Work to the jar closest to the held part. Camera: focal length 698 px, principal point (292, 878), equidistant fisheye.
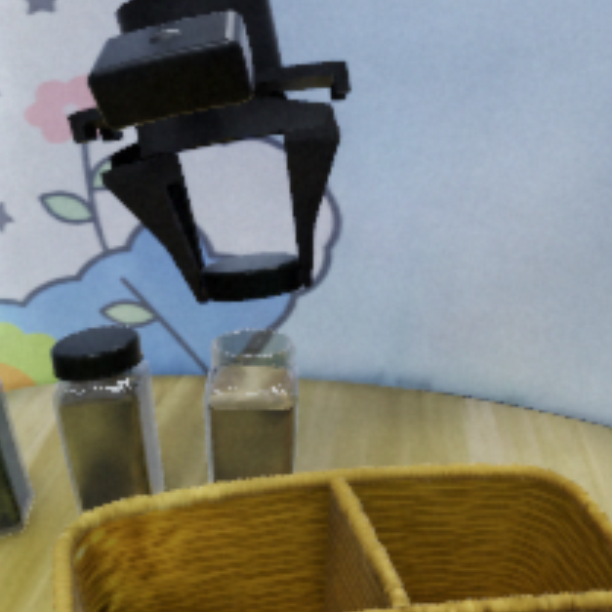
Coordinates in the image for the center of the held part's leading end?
(253, 288)
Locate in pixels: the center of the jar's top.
(252, 341)
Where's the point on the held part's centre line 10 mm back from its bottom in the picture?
(250, 268)
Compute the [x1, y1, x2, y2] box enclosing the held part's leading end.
[203, 277, 304, 302]
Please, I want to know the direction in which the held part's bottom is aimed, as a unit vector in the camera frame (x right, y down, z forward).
[0.10, 0.46, 0.88]
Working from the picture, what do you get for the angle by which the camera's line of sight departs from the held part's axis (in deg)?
76.2°
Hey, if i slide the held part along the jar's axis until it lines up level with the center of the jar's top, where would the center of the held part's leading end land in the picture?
(254, 336)
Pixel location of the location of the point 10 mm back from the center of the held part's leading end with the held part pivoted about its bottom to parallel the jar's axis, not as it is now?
(253, 268)
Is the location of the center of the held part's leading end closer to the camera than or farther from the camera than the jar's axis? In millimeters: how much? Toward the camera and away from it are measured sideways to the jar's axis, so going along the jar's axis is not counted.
Can't tell exactly from this view: probably between 1.0 mm farther and 18.0 mm farther. A closer look or another angle would help.
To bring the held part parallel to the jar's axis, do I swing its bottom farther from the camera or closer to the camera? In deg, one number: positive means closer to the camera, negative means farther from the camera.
-3.6
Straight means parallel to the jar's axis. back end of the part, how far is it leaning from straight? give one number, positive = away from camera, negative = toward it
+3.6°
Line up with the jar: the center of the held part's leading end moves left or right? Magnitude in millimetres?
Left, 1.1 mm
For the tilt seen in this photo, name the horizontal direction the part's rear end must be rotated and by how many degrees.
Right, 6.9°
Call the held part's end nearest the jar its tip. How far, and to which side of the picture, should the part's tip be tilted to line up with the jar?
6.9° to the left
